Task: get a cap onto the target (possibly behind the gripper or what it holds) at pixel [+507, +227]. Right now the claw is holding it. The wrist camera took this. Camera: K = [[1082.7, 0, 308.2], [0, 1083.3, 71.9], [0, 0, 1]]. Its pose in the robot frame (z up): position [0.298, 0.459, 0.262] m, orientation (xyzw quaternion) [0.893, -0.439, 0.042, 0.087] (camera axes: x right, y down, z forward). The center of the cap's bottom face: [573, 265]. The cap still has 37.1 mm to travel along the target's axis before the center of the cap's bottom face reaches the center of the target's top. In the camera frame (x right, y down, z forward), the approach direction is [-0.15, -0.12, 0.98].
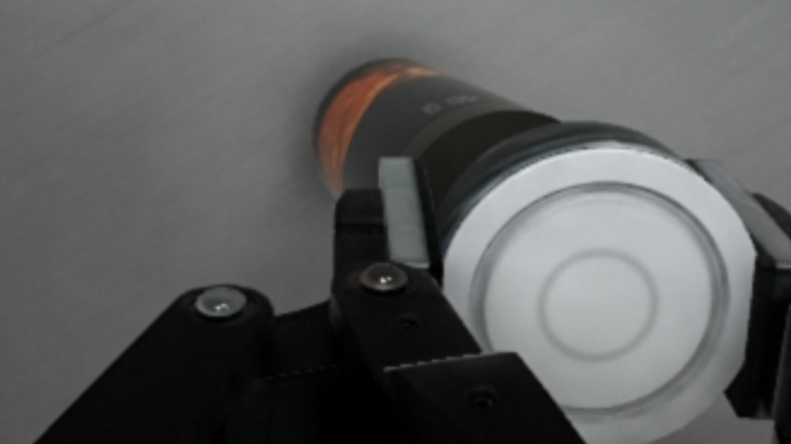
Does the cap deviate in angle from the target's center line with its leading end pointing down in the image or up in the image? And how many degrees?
6° up

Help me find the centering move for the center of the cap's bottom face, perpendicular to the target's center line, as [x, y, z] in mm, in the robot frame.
[-1.4, -5.8, 0.0]

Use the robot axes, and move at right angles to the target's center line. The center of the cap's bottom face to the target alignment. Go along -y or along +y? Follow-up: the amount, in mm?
5.8 mm -y

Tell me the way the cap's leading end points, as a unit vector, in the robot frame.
[0.17, -0.06, -0.98]

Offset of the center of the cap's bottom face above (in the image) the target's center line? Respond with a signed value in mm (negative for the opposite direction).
4.7

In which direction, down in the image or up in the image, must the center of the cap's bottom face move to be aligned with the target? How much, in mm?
4.7 mm down

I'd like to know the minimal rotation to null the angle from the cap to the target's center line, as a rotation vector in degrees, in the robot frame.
[3, 10, 0]

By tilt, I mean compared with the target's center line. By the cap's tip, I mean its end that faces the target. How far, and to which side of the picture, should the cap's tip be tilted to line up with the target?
9° to the left

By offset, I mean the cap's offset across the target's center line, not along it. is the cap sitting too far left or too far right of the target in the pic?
too far left

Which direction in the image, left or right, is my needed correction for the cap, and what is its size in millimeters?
Right, 3.7 mm
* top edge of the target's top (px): [510, 109]
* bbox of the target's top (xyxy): [392, 110, 618, 341]
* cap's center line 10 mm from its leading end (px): [592, 296]
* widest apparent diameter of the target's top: 238 px
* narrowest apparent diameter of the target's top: 220 px
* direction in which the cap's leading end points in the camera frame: [0.00, -0.22, 0.98]
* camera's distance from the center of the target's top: 18.9 cm
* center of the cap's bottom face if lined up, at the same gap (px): [598, 298]
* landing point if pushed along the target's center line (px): [487, 201]
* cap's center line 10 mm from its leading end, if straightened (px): [604, 289]
